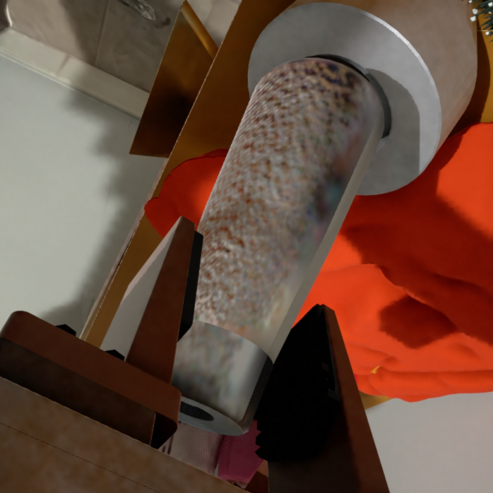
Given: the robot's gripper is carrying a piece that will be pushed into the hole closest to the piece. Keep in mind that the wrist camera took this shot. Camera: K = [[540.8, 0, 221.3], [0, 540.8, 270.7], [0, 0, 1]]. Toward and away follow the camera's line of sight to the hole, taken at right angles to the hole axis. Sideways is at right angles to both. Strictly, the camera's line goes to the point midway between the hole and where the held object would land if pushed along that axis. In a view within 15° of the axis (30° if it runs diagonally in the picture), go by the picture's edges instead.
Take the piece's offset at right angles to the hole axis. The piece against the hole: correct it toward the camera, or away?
away
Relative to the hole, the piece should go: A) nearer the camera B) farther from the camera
B
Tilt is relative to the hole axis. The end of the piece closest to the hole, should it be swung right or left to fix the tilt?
It should be swung right.
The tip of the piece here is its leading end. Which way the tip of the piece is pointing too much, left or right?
It points too much to the left.
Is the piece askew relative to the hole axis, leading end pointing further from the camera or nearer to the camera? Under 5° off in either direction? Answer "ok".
ok
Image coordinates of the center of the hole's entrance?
(334, 111)
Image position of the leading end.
(325, 95)
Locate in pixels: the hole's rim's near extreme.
(370, 73)
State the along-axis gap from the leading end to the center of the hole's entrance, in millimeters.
32 mm
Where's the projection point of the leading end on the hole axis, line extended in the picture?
(294, 156)
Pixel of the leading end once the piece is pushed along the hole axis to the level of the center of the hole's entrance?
(369, 48)
